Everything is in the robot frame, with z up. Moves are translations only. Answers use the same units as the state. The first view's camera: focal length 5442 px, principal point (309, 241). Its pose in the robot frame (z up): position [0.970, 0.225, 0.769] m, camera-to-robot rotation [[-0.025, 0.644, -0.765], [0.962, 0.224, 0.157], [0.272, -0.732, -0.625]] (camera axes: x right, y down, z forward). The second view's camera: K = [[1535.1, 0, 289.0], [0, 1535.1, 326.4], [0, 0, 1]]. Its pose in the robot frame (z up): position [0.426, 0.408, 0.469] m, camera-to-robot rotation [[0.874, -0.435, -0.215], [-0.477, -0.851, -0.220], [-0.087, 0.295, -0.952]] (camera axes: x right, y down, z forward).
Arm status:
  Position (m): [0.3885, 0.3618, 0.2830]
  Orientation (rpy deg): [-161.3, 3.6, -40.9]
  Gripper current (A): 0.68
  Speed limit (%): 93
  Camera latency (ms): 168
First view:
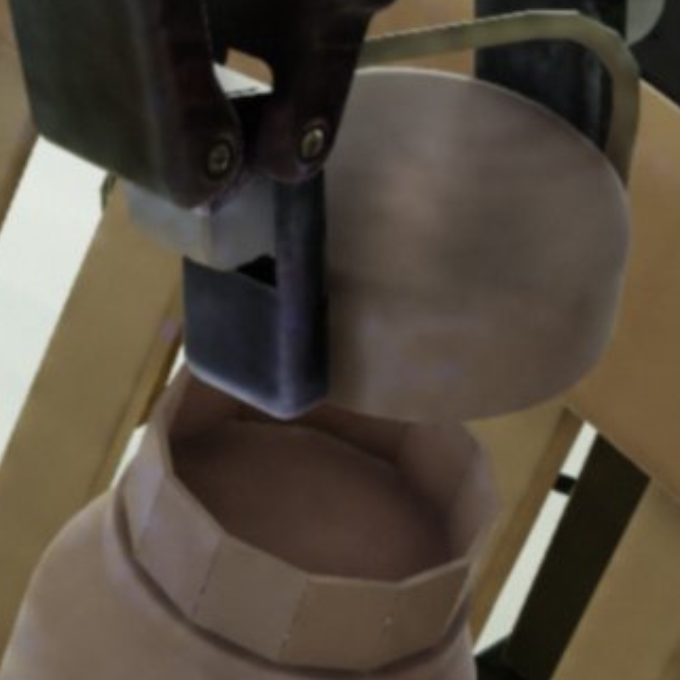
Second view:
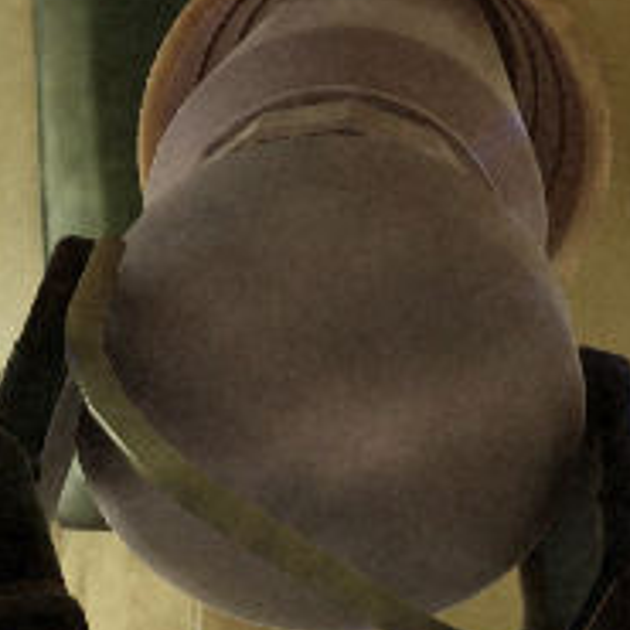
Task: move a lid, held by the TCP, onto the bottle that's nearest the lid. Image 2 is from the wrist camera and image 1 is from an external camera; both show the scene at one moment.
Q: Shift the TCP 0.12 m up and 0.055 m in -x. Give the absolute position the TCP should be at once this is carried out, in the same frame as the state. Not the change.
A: [0.3335, 0.3618, 0.4030]
